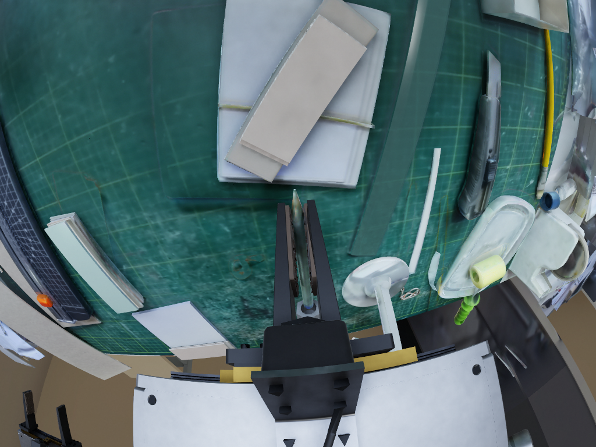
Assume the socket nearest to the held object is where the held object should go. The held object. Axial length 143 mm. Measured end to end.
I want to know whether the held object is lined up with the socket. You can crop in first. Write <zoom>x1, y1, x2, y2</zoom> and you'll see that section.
<zoom>260, 260, 360, 360</zoom>
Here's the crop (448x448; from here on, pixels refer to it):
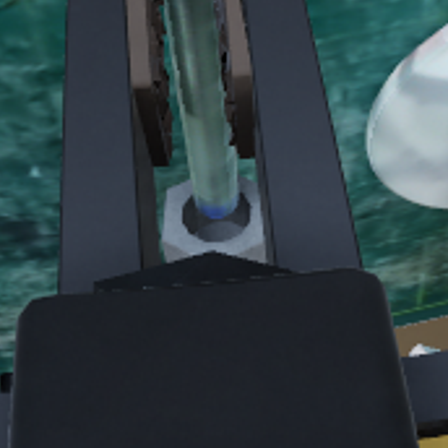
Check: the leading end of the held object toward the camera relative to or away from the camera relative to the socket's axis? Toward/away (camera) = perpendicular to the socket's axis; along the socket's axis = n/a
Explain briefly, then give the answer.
Leading end at (216, 201), socket at (216, 213)
Gap along the axis ≈ 1.2 mm
Pushed straight in, it lands at (217, 204)
Its miss has a component of 9.3 px away from the camera
Scale that way ≈ 3.75 px/mm
Offset = 9.3 / 3.75 = 2.5 mm
Final answer: Away
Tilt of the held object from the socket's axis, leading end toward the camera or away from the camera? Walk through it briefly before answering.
If it were straight, the held object would be seen about 35° from end-on
It's seen about 24° from end-on
Its rear end leans 35 - 24 = 11° toward the camera, so its leading end points away from the camera
Final answer: Away
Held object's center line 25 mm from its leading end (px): (210, 149)
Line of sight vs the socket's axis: 35 deg
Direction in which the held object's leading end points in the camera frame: [0.08, 0.67, 0.74]
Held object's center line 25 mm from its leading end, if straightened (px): (207, 130)
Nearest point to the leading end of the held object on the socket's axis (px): (216, 210)
